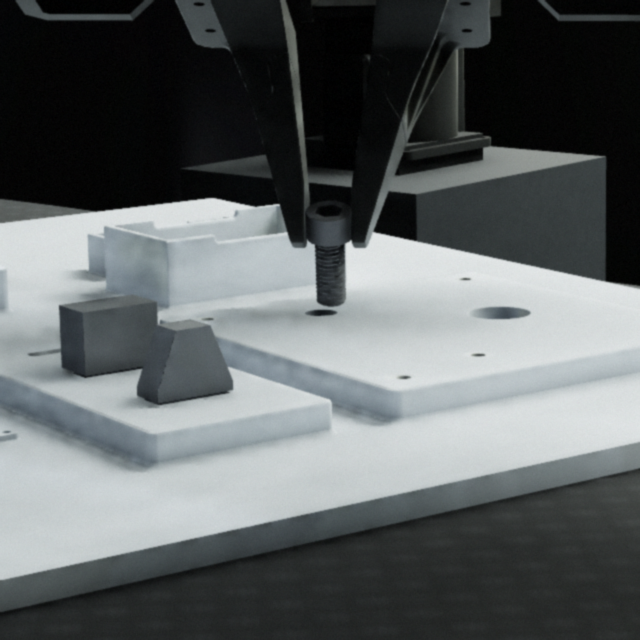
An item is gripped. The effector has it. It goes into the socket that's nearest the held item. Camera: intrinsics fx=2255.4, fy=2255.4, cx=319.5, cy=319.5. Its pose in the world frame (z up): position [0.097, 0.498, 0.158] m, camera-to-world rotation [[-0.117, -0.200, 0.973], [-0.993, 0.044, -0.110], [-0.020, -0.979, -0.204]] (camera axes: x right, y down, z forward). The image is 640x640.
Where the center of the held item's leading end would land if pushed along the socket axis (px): [331, 310]
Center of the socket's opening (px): [320, 312]
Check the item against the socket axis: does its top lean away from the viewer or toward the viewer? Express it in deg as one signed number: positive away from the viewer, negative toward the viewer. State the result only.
-18
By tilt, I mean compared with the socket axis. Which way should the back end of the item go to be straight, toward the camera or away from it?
Away from the camera, by 18°.
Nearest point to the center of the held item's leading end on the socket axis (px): [320, 302]
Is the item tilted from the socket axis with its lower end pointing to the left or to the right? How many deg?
Right, 1 deg
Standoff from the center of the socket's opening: 2.9 mm
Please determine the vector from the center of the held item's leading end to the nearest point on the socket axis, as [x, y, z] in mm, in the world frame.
[-1.7, 3.2, 0.0]
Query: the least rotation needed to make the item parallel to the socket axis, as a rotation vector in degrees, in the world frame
[3, 18, 0]
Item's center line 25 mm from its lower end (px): [328, 220]
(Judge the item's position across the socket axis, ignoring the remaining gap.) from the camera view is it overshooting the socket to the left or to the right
to the right
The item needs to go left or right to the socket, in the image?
Left
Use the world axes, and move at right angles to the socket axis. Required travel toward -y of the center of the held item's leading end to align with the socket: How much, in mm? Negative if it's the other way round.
-3.2
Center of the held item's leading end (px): [331, 300]
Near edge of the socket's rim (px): [320, 315]
